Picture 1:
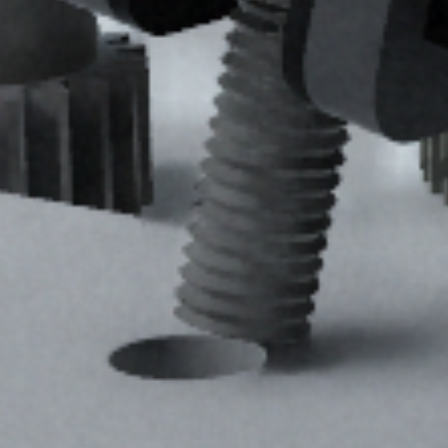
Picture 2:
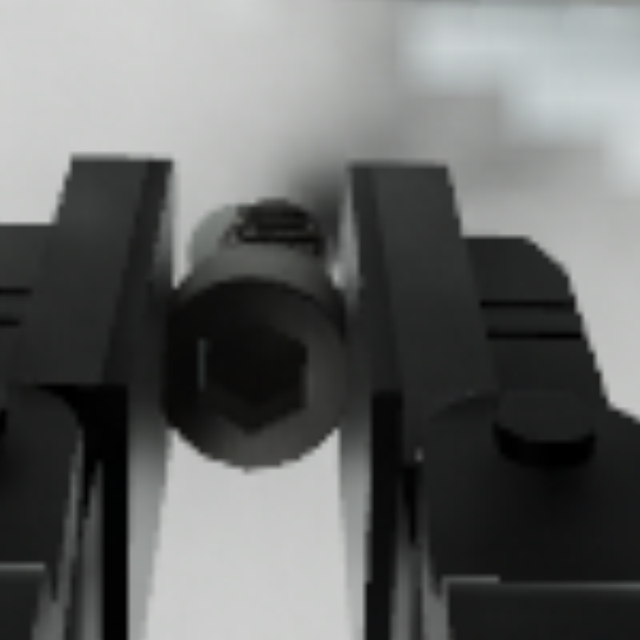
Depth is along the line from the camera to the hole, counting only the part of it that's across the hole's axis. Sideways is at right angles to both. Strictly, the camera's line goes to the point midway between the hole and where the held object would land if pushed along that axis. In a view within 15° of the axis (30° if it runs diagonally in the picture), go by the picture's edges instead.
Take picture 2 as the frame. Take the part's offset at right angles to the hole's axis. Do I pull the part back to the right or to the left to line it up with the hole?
left
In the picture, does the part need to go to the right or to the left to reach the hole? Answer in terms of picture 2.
It needs to go to the left.
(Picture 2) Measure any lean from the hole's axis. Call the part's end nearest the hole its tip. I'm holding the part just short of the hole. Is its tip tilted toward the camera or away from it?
Away from the camera.
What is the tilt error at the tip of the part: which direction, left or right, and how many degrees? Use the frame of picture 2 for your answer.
Left, 5°
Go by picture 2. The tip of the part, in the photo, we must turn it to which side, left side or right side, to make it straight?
right
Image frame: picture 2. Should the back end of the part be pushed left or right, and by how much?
Left, 5°
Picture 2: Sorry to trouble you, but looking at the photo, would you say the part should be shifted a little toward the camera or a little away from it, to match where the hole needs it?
away
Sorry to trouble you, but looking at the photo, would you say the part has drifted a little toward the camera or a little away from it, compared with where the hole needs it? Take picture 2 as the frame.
toward
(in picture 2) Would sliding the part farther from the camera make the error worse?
No
